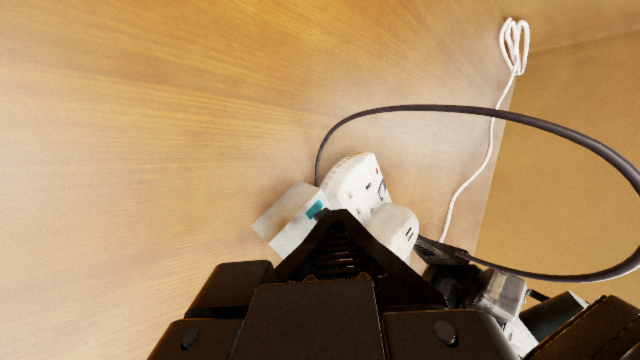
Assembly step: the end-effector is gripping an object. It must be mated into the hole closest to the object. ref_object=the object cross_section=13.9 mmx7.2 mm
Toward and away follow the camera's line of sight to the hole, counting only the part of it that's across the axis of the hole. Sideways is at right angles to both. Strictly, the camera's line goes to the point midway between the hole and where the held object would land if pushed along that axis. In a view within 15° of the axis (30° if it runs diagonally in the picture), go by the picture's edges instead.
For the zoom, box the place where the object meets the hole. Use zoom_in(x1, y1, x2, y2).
zoom_in(270, 170, 370, 270)
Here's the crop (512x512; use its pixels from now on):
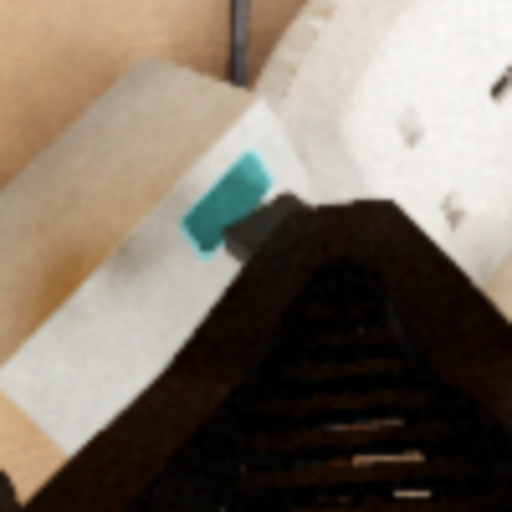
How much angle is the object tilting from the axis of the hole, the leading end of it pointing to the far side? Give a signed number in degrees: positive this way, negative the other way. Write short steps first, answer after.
If it were straight, the object would be seen about 44° from end-on
It's seen about 44° from end-on
Its back end leans 44 - 44 = 0°
So: 0
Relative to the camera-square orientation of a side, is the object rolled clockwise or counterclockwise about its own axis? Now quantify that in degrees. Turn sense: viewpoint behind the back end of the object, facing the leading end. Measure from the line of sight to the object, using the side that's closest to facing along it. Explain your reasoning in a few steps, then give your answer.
Across its leading end, its midline runs from (223, 242) to (290, 201)
Square to the camera, that would run from (233, 256) to (281, 186)
So it's rolled about 32° clockwise
So: clockwise, 32°
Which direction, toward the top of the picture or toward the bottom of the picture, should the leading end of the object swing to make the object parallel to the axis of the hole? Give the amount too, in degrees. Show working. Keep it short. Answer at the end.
Leading end at (257, 221)
10 mm back along its center line: (300, 251)
If it were straight, that would be at (303, 244)
The difference has a component of 7.2 px toward the bottom of the picture
At about 7.46 px/mm, that's 7.2 / 7.46 = 1.0 mm
Its back end leans asin(1.0 / 10) = 6° that way, so its leading end points toward the top of the picture
So: down, 6°
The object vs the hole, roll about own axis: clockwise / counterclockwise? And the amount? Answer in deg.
clockwise, 16°
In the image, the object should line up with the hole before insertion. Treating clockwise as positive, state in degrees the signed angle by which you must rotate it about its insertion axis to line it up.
-16°
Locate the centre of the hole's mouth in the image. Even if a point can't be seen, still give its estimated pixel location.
(228, 202)
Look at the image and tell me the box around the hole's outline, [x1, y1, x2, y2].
[180, 148, 273, 258]
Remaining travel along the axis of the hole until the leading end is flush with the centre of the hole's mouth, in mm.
4.9 mm
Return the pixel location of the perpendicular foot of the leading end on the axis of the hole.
(249, 213)
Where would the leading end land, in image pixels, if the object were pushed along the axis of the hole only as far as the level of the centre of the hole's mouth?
(236, 211)
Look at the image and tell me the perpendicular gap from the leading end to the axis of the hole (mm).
2.2 mm
